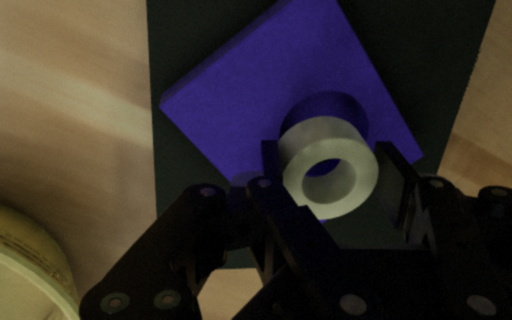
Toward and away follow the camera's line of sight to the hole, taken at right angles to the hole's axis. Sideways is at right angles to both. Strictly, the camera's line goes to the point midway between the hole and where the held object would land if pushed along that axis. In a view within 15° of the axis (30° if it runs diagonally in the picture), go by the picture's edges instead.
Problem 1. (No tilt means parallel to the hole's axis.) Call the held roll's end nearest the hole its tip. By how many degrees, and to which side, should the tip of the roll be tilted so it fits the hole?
4° to the left
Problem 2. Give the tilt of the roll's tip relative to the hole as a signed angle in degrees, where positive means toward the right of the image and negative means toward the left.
+4°
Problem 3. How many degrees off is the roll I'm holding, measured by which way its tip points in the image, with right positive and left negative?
4°
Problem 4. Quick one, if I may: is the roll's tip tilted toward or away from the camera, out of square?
Toward
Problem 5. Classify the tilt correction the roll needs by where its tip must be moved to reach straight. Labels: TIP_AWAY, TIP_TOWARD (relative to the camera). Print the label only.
TIP_AWAY
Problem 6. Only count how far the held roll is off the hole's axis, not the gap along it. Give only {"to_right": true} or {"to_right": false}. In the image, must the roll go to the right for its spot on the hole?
{"to_right": true}
